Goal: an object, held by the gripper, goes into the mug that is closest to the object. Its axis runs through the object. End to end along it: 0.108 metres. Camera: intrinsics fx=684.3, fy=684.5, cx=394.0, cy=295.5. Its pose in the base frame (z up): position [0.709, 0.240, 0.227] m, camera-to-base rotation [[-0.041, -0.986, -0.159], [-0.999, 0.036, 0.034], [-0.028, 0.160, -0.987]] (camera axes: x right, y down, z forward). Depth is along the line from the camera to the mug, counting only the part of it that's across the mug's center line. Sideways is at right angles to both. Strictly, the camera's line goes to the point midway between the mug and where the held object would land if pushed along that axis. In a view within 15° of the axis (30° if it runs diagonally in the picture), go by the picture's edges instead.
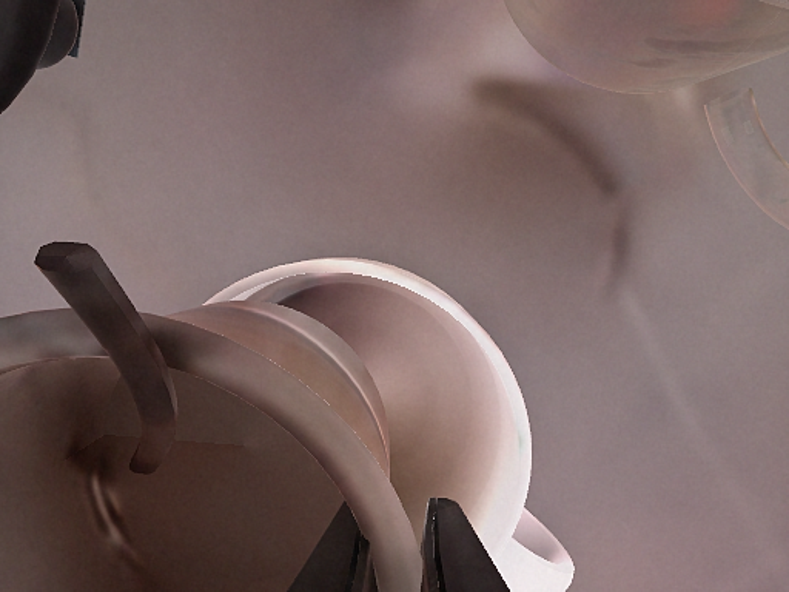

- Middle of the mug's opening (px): [332, 459]
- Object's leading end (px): [245, 443]
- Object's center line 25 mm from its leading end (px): [218, 478]
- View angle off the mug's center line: 24°
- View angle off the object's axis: 21°
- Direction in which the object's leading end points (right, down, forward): [0.01, -0.08, 1.00]
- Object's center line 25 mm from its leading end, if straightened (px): [216, 487]
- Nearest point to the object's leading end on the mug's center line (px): [329, 467]
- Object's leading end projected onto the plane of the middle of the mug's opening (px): [250, 435]
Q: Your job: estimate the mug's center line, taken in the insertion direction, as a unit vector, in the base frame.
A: [0.00, 0.00, -1.00]
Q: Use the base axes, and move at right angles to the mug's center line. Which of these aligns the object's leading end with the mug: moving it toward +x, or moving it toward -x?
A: -x
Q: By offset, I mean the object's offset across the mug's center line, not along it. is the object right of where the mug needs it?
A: no
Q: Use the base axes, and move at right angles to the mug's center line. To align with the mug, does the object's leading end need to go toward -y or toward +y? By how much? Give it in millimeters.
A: 20 mm -y
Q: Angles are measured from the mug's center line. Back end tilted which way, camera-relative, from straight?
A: Toward the camera.
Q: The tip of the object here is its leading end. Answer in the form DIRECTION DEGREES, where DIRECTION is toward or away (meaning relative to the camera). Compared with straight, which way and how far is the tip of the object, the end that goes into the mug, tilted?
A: away 4
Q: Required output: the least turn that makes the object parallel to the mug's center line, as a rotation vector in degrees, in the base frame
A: [-1, -4, 0]
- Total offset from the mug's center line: 22 mm
